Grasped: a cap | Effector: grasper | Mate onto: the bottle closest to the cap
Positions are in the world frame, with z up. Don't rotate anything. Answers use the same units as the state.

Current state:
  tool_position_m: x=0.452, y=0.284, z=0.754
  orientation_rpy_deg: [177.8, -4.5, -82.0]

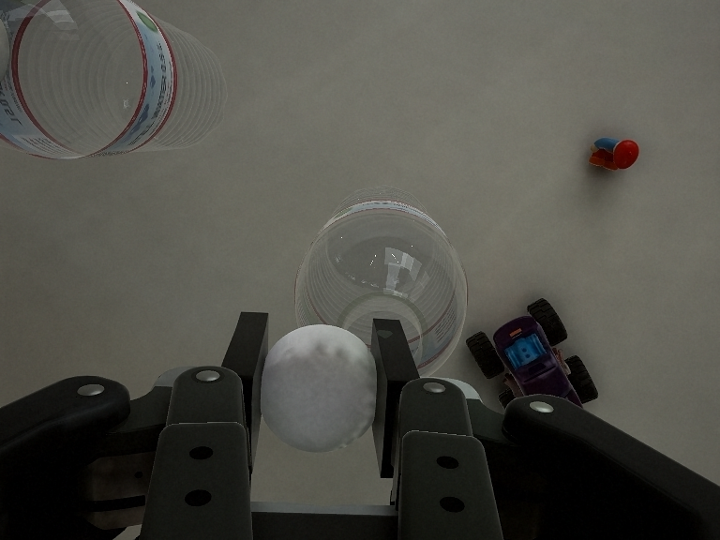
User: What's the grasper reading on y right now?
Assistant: 0.284
